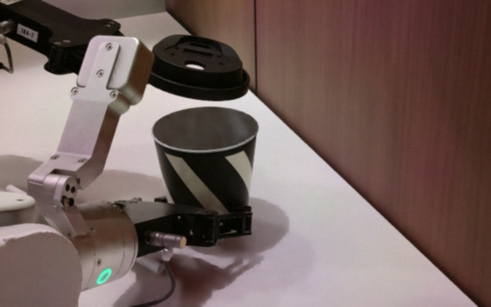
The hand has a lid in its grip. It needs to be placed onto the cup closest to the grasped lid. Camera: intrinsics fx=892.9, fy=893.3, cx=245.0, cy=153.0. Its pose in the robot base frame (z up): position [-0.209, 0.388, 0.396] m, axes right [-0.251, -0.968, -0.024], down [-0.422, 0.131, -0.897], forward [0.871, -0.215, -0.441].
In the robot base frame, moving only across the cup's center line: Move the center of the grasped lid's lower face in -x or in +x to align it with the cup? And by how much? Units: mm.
-x, 9.8 mm
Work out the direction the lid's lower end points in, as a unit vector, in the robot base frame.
[0.03, 0.22, -0.98]
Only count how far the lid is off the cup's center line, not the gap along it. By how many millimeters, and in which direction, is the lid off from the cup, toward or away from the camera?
8.7 mm away from the camera
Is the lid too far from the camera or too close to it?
Too far from the camera, by 8.7 mm.
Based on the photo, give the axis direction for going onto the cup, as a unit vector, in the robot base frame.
[0.00, 0.00, -1.00]
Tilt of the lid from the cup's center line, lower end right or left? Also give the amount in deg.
Left, 13°
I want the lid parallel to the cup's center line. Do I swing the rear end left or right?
Left
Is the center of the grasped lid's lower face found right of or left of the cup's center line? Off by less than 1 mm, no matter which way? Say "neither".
Left
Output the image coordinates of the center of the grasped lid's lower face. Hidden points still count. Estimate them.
(193, 78)
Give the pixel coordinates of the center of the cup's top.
(204, 127)
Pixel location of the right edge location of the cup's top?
(259, 124)
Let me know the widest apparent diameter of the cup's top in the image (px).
108 px
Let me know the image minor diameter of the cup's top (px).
45 px
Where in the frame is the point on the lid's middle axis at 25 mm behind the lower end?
(199, 49)
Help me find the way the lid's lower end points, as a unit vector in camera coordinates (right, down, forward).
[-0.19, 0.89, 0.41]
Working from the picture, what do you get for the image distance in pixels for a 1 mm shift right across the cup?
1.2
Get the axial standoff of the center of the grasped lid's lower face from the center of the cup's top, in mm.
39.4 mm
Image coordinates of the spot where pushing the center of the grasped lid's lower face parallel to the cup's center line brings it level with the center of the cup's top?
(196, 123)
